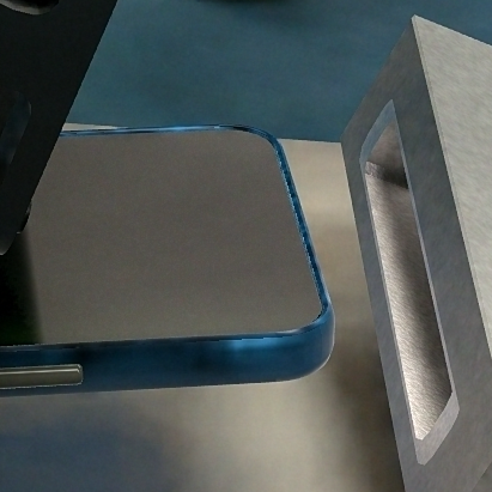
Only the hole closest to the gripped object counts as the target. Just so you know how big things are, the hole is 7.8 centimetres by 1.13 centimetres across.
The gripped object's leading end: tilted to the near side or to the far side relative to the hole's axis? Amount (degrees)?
11° to the near side
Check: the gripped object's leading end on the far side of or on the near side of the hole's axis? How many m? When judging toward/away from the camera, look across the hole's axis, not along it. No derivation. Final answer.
0.004 m to the far side
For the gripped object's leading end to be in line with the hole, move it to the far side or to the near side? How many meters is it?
0.004 m to the near side
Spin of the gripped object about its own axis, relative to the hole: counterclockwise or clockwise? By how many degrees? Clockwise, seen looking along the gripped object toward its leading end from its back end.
9° counterclockwise
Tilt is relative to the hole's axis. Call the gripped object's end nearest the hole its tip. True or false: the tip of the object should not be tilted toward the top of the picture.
True
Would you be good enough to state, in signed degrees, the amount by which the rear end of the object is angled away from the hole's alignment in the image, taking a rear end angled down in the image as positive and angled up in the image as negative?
+22°
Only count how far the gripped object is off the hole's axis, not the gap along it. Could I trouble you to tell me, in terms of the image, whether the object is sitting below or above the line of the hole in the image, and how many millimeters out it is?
Below, 1 mm
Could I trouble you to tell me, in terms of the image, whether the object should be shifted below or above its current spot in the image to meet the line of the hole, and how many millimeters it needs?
Above, 1 mm
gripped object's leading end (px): [308, 241]
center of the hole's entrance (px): [404, 271]
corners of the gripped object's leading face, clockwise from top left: [281, 130], [340, 315], [339, 365], [280, 177]
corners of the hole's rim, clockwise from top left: [393, 115], [453, 395], [418, 448], [363, 165]
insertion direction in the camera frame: [0.87, 0.33, 0.37]
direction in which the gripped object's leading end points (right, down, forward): [0.98, -0.05, 0.19]
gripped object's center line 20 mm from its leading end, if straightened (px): [198, 201]
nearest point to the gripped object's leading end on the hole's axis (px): [318, 240]
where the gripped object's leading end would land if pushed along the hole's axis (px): [394, 272]
